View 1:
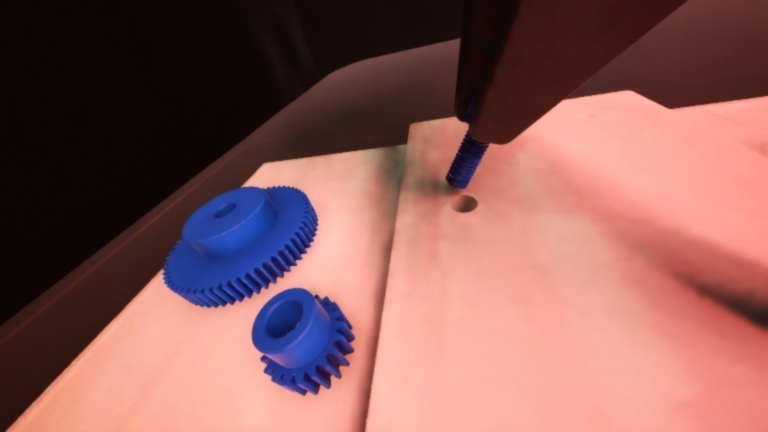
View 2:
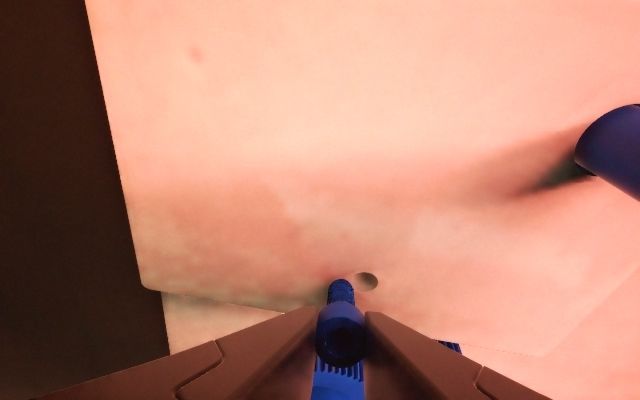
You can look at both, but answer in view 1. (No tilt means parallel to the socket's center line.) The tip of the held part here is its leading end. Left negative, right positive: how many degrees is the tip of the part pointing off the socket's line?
-24°
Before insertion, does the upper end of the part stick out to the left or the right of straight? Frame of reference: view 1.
right
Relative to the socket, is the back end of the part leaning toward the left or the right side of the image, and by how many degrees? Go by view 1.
Toward the right side, 24 degrees
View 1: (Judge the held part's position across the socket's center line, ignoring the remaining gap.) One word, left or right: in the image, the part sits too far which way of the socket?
left
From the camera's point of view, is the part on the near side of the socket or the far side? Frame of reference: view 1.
The far side.
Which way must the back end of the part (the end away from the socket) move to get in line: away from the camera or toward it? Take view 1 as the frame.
Toward it
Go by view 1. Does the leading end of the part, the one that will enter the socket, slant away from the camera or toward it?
toward
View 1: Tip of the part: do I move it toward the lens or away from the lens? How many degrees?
Away from the lens, 8°
